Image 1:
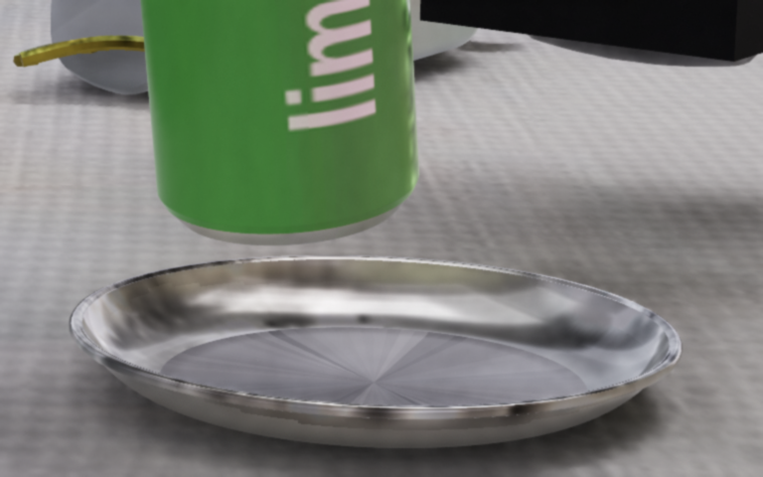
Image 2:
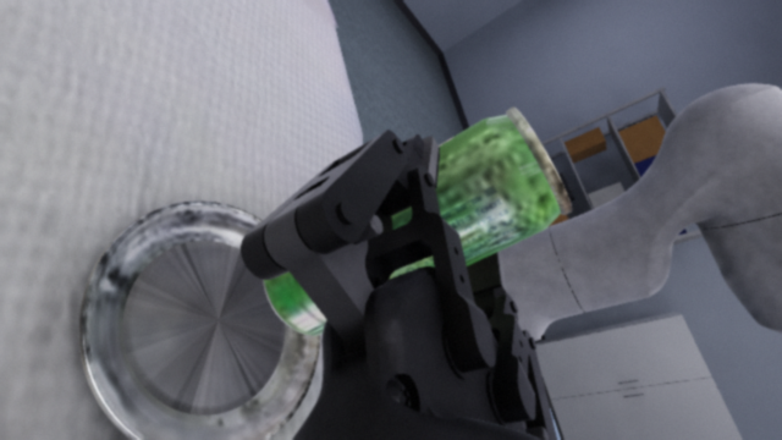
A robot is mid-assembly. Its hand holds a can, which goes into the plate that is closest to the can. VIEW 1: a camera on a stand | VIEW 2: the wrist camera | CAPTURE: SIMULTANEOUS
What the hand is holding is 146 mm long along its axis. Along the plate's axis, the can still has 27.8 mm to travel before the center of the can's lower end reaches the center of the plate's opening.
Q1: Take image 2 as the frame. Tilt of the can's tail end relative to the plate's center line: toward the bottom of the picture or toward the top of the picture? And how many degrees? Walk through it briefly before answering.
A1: Leading end at (295, 290)
50 mm back along its center line: (367, 252)
If it were straight, that would be at (364, 262)
The difference has a component of 9.2 px toward the top of the picture
At about 1.94 px/mm, that's 9.2 / 1.94 = 4.7 mm
Its tail end leans asin(4.7 / 50) = 5° that way, so its leading end points toward the bottom of the picture
So: 5° up
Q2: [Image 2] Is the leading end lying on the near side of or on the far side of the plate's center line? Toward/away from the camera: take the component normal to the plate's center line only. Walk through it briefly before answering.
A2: Image 2: leading end at (295, 290), plate at (233, 314)
Image 1: leading end at (289, 206), plate at (375, 324)
Let g be the gap along the axis, d the offset away from image 2's camera, and s the offset downward in image 2
s ≈ 0.2 mm
In image 2 it looks 33.9 mm out along the axis: 0.6 g + 0.8 d = 33.9
In image 1 it looks 24.8 mm out along the axis: 0.97 g - 0.1 d + 0.22 s = 24.8
Solving: g = 27.7 mm, d = 21.6 mm
So: Far side
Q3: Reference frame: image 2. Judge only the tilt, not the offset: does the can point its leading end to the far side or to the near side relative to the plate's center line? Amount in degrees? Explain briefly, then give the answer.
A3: Leading end at (295, 290)
50 mm back along its center line: (367, 252)
If it were straight, that would be at (364, 262)
The difference has a component of 7.7 px to the far side
At about 1.06 px/mm, that's 7.7 / 1.06 = 7.3 mm
Its tail end leans asin(7.3 / 50) = 8° that way, so its leading end points to the near side
So: 8° to the near side
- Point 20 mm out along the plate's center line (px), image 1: (379, 236)
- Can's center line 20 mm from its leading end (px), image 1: (283, 118)
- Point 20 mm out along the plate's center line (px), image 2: (257, 305)
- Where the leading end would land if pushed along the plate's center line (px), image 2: (263, 303)
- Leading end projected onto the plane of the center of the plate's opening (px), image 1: (285, 329)
